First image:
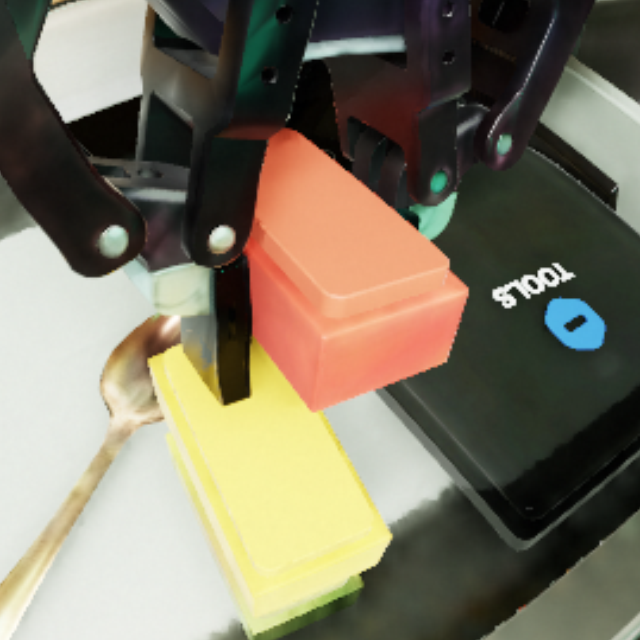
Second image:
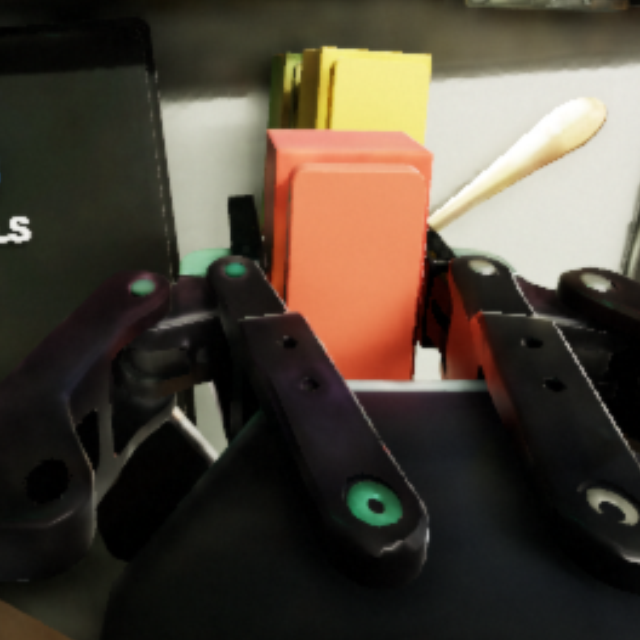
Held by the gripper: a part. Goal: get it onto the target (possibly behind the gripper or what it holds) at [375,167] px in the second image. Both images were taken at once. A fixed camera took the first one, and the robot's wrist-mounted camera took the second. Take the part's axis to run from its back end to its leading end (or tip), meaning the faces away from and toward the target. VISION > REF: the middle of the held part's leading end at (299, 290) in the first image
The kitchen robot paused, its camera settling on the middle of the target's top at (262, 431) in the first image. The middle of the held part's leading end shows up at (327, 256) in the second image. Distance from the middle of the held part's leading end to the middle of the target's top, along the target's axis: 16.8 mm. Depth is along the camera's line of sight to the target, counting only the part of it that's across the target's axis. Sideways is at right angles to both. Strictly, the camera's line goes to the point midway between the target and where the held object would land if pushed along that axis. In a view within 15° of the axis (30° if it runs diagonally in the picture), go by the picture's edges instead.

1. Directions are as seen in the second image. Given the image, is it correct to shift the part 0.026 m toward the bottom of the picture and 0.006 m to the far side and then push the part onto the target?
No. That move goes the wrong way. Swing the part's back end 11 degrees toward the top of the picture, pivoting on its leading end. Turn it 4 degrees clockwise, as seen from its back end. Shift the part 0.026 m toward the top of the picture and 0.006 m to the far side. Then push it straight on.
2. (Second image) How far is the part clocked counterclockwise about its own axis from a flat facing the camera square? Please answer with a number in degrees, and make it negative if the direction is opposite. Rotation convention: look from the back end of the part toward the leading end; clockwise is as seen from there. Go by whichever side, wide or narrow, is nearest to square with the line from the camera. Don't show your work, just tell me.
-26
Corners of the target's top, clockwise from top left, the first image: (157, 350), (264, 313), (382, 524), (259, 577)
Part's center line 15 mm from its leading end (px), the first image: (305, 232)
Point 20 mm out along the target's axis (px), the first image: (264, 381)
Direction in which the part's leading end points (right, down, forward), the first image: [-0.04, 0.65, 0.76]
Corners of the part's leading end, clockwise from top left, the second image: (266, 128), (403, 130), (384, 375), (258, 371)
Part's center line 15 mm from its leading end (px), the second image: (341, 286)
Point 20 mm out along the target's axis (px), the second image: (409, 179)
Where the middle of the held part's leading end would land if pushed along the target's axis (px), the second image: (307, 238)
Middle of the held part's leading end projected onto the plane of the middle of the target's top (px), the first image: (295, 336)
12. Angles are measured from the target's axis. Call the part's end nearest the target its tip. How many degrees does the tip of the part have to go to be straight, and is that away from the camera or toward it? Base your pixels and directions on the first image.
11°, away from the camera
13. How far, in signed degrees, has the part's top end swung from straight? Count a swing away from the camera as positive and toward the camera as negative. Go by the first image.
+11°
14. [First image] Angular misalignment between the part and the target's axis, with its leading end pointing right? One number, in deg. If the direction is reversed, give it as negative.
-1
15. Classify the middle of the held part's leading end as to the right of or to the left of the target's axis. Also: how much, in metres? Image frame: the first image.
0.006 m right
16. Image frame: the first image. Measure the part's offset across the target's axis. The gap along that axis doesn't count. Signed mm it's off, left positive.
-6 mm
